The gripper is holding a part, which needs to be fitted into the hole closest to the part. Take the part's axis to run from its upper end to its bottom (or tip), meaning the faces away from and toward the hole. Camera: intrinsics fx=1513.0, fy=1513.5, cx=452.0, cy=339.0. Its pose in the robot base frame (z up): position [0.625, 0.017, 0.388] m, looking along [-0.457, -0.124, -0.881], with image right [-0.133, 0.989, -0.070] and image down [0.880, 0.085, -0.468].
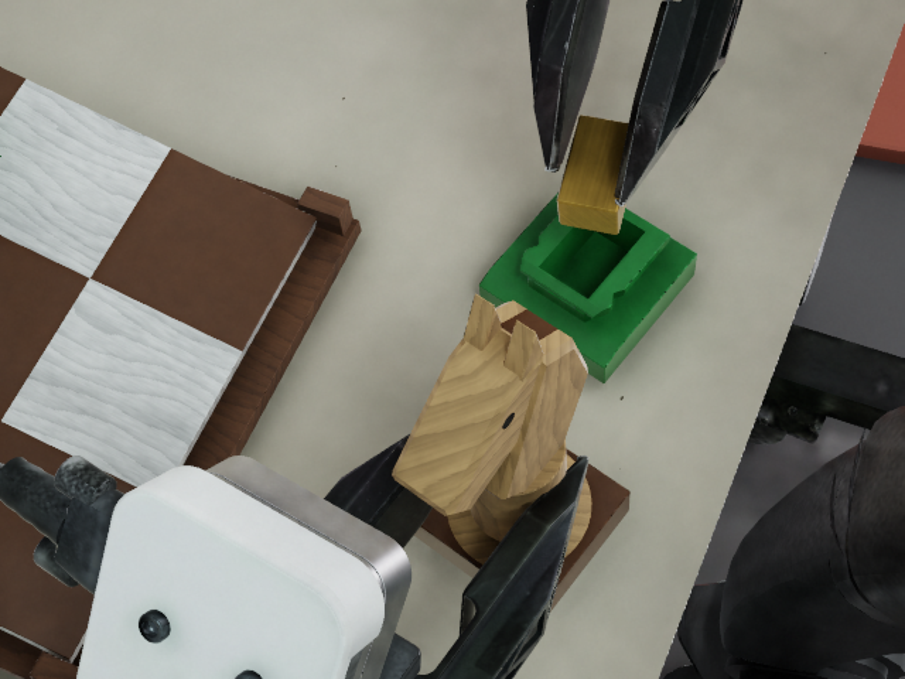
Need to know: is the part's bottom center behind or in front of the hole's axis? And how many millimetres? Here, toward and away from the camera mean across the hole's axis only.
0 mm

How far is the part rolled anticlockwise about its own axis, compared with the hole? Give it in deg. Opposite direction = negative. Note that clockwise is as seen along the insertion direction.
23

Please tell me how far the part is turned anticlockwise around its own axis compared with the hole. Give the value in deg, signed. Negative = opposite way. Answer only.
23

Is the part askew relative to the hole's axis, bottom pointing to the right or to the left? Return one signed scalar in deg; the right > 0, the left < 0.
2

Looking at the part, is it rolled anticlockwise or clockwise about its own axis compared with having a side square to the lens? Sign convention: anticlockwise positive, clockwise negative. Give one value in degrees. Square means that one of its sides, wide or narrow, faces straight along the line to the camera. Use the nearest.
-16

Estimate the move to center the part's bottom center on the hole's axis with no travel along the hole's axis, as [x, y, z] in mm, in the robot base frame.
[-0.3, -1.6, 0.0]

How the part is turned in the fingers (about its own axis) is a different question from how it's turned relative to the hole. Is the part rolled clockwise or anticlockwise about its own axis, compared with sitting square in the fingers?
anticlockwise

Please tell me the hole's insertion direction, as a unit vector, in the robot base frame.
[0.00, 0.00, -1.00]

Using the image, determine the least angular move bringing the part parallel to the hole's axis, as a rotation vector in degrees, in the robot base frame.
[-2, -7, 0]

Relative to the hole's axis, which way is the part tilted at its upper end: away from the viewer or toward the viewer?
toward

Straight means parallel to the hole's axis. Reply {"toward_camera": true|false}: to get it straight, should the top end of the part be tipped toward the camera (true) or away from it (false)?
{"toward_camera": false}

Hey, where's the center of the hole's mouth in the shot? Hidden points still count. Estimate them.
(592, 249)

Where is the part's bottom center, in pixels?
(599, 187)

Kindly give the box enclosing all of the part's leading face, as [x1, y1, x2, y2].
[558, 138, 640, 236]

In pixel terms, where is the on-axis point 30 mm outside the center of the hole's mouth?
(593, 190)

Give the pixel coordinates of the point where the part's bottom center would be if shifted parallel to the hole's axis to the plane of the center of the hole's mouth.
(597, 250)

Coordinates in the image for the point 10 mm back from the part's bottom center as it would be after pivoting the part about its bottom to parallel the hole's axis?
(600, 165)
